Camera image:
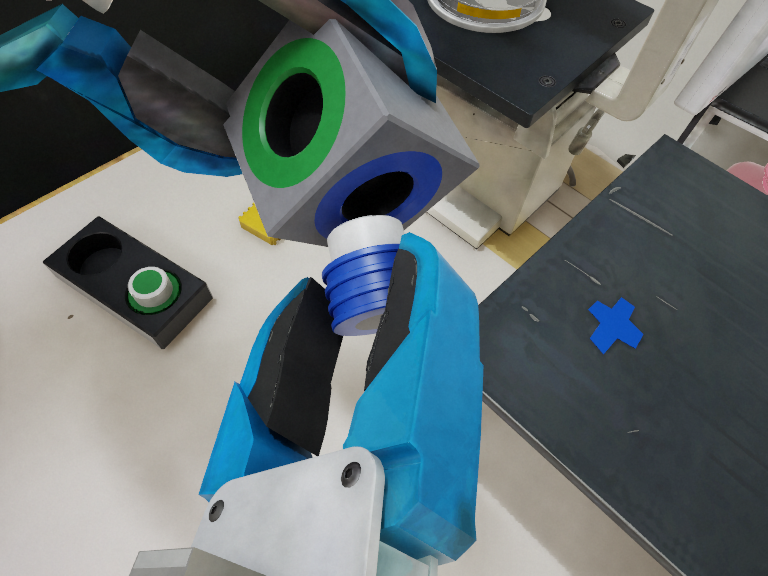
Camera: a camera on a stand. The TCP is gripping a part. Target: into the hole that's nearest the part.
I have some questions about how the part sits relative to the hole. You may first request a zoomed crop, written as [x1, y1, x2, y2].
[200, 150, 460, 410]
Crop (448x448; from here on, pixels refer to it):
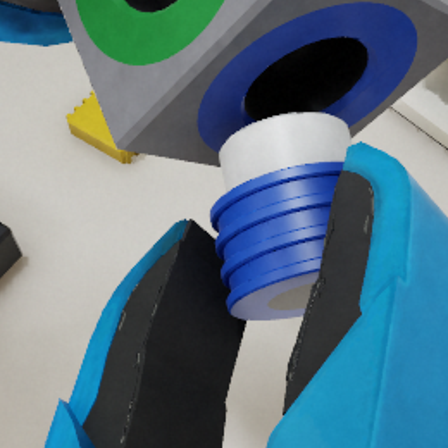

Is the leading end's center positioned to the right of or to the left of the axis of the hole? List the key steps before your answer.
Leading end at (283, 141), hole at (309, 88)
Gap along the axis ≈ 8.6 mm
Pushed straight in, it lands at (269, 113)
Its miss has a component of 47.0 px to the left
Scale that way ≈ 4.09 px/mm
Offset = 47.0 / 4.09 = 11.5 mm
Answer: left

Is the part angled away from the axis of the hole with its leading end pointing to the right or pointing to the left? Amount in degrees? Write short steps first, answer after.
Leading end at (283, 141)
30 mm back along its center line: (310, 257)
If it were straight, that would be at (334, 245)
The difference has a component of 27.4 px to the left
At about 4.32 px/mm, that's 27.4 / 4.32 = 6.3 mm
Its back end leans asin(6.3 / 30) = 12° that way, so its leading end points to the right
Answer: 12° right

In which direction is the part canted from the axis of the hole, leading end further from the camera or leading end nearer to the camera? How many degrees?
4° nearer

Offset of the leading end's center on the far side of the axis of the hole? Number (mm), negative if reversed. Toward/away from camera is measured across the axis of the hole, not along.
+2.1

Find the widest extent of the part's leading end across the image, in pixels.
132

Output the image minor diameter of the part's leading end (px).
53
